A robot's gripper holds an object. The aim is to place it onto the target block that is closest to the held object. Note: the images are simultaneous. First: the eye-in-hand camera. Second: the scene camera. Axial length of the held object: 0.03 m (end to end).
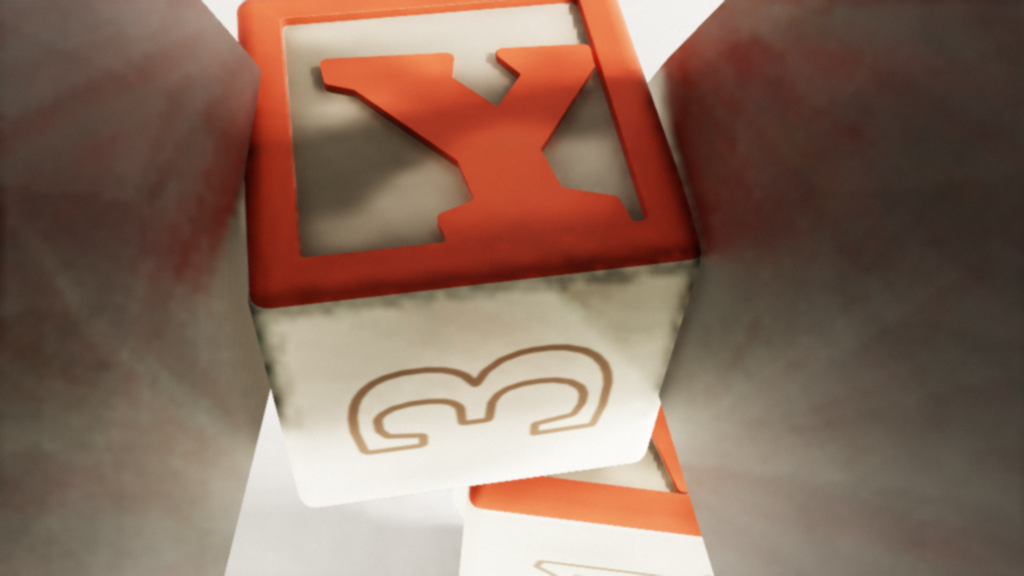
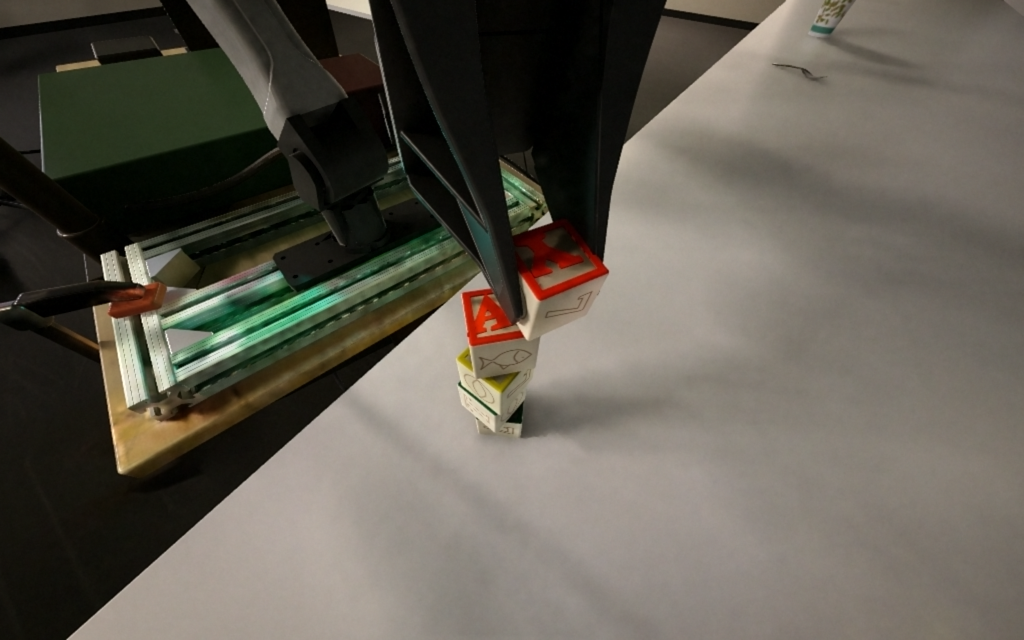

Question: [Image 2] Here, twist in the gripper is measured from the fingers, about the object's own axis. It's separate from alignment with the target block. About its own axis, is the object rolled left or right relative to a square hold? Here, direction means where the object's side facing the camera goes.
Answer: Right
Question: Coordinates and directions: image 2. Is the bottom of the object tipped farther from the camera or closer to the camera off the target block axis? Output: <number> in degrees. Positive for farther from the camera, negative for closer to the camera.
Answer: 6
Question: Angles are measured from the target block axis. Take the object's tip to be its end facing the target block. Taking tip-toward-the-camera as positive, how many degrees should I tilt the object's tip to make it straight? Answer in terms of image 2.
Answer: 6 degrees
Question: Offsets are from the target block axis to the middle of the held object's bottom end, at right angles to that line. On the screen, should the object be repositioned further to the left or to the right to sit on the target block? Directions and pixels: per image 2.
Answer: It should be repositioned further to the left.
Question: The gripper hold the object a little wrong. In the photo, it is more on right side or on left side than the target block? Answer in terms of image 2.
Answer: Right side
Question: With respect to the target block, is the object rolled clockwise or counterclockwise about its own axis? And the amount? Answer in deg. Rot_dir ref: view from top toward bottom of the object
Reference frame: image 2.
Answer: Counterclockwise, 16°
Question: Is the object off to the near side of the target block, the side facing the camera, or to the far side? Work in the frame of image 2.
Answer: far
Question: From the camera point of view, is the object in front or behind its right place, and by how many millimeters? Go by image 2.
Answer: Behind, 5.6 mm
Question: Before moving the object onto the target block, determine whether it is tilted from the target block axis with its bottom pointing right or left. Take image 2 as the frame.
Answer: Left
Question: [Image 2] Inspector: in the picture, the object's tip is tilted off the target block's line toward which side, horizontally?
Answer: Left
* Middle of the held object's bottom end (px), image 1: (453, 344)
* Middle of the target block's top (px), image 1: (645, 375)
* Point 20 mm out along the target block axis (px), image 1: (687, 270)
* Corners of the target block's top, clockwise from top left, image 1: (506, 220), (802, 260), (806, 553), (464, 506)
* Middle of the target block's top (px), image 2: (499, 311)
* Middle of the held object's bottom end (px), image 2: (540, 301)
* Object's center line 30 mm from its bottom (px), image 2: (553, 255)
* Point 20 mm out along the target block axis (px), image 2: (498, 279)
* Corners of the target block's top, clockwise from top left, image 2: (460, 290), (525, 282), (542, 334), (468, 346)
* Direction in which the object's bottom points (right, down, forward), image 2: [-0.08, 0.51, 0.86]
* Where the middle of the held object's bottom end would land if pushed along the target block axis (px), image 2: (539, 304)
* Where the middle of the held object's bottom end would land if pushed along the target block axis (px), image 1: (453, 354)
